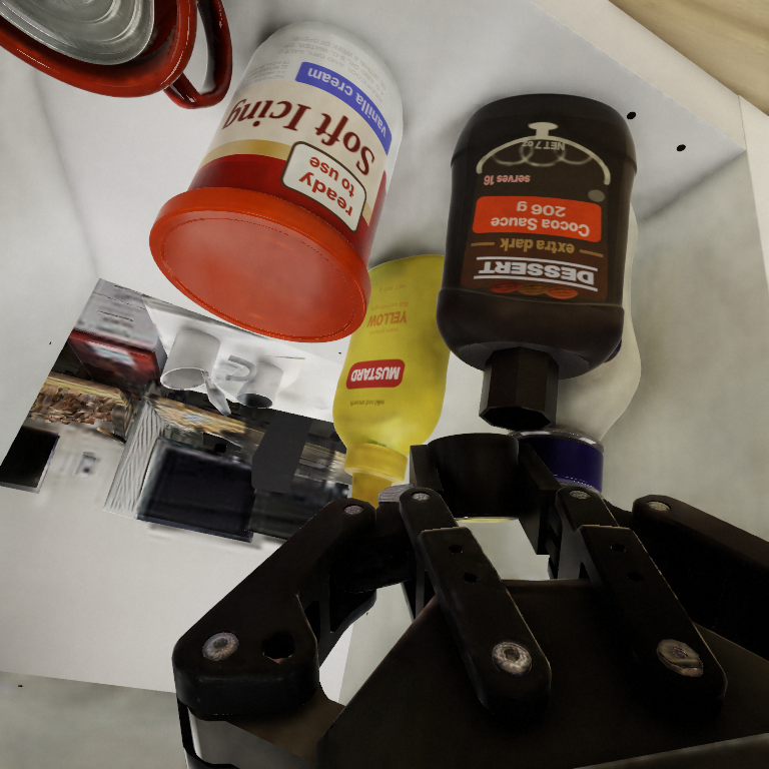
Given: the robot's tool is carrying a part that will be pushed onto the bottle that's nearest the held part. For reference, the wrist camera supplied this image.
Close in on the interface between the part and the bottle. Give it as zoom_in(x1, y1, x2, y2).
zoom_in(330, 360, 570, 600)
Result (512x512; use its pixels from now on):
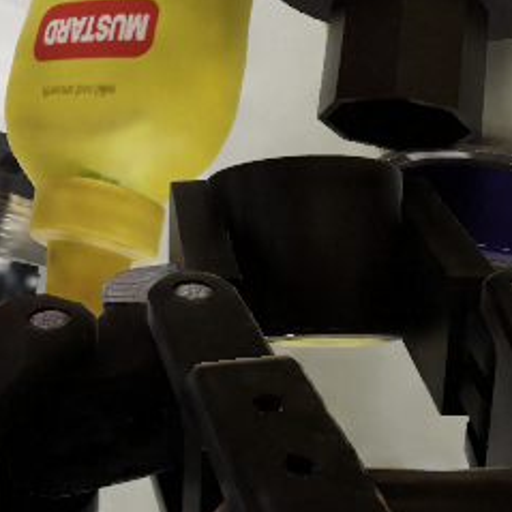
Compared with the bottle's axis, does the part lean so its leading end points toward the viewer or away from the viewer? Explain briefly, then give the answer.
If it were straight, the part would be seen about 73° from end-on
It's seen about 77° from end-on
Its rear end leans 77 - 73 = 4° away from the viewer, so its leading end points toward the viewer
Answer: toward
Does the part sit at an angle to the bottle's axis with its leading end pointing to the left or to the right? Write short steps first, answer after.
Leading end at (301, 178)
20 mm back along its center line: (311, 301)
If it were straight, that would be at (285, 297)
The difference has a component of 25.6 px to the right
At about 6.42 px/mm, that's 25.6 / 6.42 = 4.0 mm
Its rear end leans asin(4.0 / 20) = 12° that way, so its leading end points to the left
Answer: left
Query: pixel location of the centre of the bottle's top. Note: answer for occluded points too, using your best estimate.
(397, 125)
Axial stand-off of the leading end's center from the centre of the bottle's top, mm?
11.0 mm
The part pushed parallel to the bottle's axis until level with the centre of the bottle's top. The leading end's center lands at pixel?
(309, 116)
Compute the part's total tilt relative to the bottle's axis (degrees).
12
